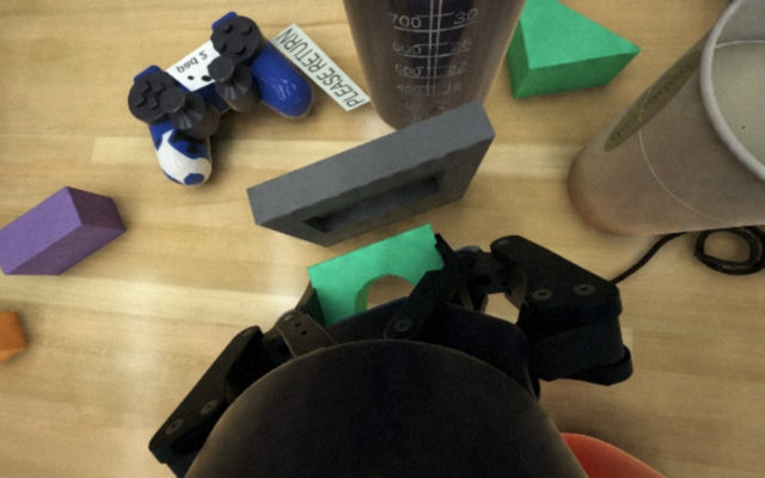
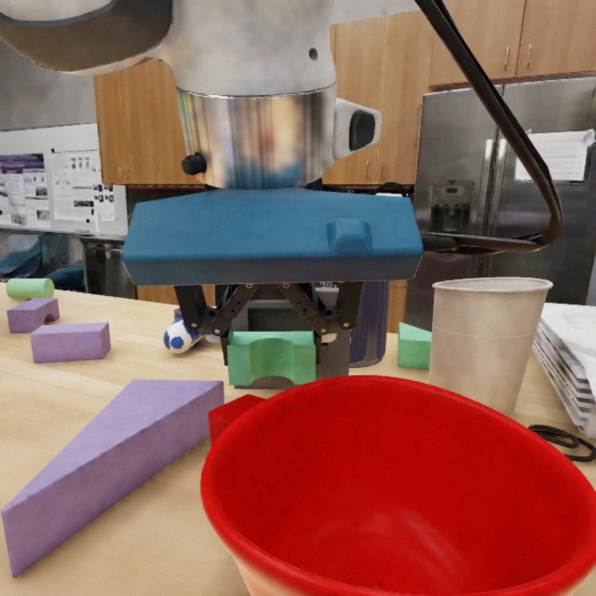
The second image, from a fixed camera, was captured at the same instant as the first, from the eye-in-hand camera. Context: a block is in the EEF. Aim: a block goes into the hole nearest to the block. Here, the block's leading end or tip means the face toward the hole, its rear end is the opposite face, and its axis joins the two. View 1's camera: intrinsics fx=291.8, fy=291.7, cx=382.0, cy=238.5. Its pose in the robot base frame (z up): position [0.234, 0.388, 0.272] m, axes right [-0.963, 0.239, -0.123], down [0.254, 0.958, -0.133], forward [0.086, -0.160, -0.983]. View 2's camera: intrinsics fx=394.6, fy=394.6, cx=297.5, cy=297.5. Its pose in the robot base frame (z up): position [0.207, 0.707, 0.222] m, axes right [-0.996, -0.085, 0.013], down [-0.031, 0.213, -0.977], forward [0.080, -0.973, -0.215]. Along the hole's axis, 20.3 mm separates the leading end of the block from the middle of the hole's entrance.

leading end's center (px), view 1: (372, 248)
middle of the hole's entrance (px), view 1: (377, 205)
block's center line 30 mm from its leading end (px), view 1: (388, 295)
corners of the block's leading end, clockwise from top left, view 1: (305, 267), (429, 222), (428, 231), (326, 268)
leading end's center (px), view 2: (274, 349)
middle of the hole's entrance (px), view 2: (288, 328)
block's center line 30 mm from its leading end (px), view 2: (272, 362)
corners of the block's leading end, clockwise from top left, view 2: (233, 331), (313, 330), (313, 368), (235, 368)
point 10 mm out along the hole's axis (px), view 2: (288, 332)
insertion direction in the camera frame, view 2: [0.00, -0.21, 0.98]
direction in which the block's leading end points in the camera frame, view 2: [0.00, -0.23, 0.97]
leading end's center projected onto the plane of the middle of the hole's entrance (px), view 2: (275, 342)
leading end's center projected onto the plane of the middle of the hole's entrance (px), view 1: (361, 217)
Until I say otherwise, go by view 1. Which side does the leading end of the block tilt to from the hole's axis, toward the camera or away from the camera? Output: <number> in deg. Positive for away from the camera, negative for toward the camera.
-1
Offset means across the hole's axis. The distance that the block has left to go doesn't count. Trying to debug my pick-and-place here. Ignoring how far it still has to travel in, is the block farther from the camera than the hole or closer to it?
Farther
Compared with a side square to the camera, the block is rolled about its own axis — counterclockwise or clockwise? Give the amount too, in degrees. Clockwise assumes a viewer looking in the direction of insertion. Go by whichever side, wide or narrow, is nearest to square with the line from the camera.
counterclockwise, 8°
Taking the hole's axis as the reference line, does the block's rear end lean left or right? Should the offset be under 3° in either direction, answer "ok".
ok
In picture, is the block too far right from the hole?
No
